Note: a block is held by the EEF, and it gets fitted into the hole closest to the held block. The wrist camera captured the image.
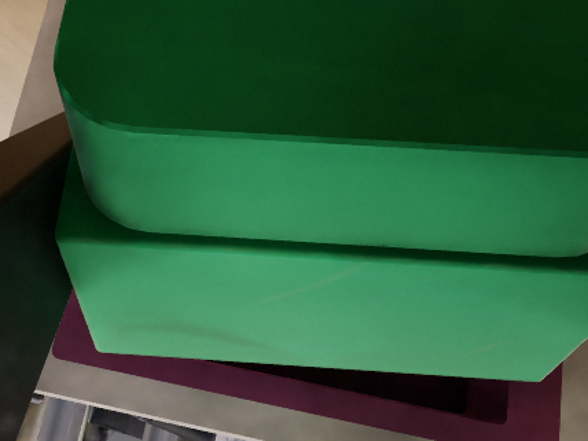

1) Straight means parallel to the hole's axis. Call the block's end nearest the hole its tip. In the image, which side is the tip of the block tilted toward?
Left
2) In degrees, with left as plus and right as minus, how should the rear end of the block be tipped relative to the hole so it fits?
+5°
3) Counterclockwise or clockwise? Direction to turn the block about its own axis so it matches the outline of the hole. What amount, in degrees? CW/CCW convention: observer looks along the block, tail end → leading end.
8° clockwise
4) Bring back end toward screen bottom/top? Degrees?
Toward screen bottom, 16°
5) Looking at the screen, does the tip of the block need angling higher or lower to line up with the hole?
Higher
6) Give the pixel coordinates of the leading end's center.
(315, 261)
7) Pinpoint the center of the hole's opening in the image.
(312, 273)
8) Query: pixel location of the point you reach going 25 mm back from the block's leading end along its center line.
(334, 183)
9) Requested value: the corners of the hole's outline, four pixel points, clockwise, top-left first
(146, 143), (520, 207), (506, 426), (101, 340)
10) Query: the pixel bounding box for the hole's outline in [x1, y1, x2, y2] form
[101, 143, 520, 426]
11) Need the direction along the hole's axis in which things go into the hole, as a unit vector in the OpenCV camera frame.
[0.09, 0.37, 0.93]
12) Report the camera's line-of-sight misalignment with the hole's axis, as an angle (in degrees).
6
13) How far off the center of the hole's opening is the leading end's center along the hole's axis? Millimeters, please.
Can't tell exactly when looking along the axis: roughly 14 to 30 mm. A side view would help.
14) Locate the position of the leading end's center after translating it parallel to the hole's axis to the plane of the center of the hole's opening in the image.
(313, 273)
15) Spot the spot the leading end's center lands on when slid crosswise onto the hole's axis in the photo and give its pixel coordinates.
(314, 262)
